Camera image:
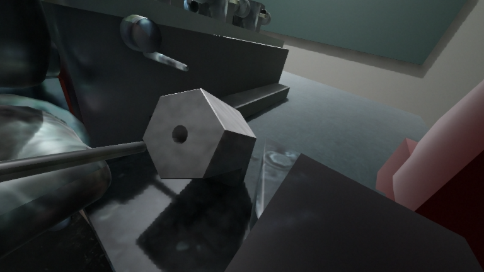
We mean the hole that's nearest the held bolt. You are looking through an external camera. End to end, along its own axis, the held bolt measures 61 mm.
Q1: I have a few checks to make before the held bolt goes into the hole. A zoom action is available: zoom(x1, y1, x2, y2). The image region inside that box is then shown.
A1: zoom(30, 60, 200, 230)
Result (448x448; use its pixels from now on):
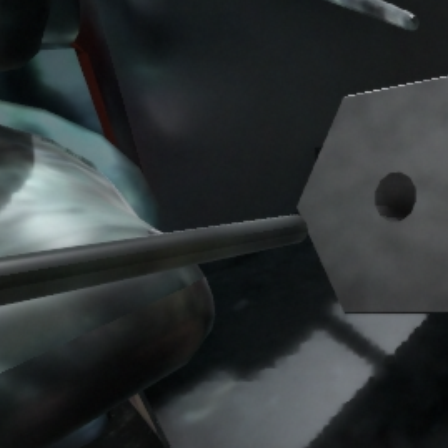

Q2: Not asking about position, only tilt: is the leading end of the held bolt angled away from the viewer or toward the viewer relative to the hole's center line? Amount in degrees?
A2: 4° away

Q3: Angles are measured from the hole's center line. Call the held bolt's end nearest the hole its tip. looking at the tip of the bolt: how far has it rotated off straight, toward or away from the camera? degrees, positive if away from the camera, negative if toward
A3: +4°

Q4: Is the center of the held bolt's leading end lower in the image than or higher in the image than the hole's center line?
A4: Lower

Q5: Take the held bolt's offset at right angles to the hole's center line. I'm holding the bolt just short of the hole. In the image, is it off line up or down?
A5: down

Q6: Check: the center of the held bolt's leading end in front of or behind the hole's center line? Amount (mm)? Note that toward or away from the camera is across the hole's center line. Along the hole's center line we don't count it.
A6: 8.4 mm behind

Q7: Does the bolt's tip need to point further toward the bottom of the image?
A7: Yes

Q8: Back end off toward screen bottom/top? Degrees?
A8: Toward screen bottom, 10°
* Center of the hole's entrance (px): (395, 196)
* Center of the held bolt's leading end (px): (299, 228)
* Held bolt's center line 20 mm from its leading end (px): (151, 254)
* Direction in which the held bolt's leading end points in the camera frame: [0.28, -0.09, 0.95]
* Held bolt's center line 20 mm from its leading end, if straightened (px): (144, 223)
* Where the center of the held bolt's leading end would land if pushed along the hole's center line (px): (352, 229)
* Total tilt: 10°
